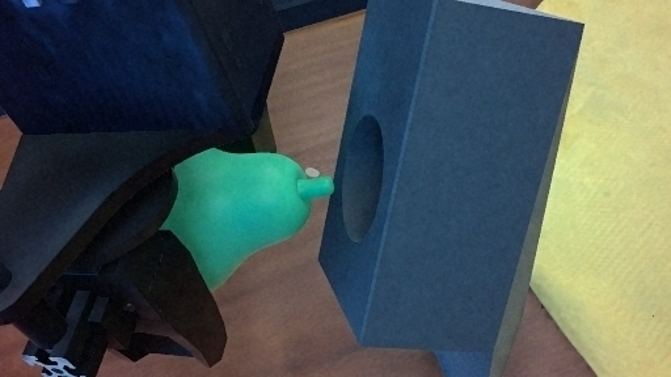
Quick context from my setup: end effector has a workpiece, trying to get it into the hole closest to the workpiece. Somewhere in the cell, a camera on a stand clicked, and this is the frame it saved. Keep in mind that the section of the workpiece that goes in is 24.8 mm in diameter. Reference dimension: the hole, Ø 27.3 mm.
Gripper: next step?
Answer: Tilt the workpiece's rear end 17° up in the image and 33° towards the camera, pivoting on its leading end. Move the workpiece 0.0022 m up in the image and 0.0111 m towards the camera. Then push it straight in.
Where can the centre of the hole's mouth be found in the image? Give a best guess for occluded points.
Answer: [361, 177]
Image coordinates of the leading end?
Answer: [332, 184]
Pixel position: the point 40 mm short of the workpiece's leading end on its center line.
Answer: [175, 217]
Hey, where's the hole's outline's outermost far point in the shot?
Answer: [343, 176]
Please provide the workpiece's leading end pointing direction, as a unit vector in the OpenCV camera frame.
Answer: [0.94, -0.19, -0.28]
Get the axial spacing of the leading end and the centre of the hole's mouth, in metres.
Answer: 0.0032 m
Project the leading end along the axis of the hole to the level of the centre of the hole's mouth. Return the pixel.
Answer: [345, 186]
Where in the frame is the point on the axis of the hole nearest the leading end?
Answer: [347, 176]
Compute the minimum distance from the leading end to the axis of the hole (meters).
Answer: 0.0113 m
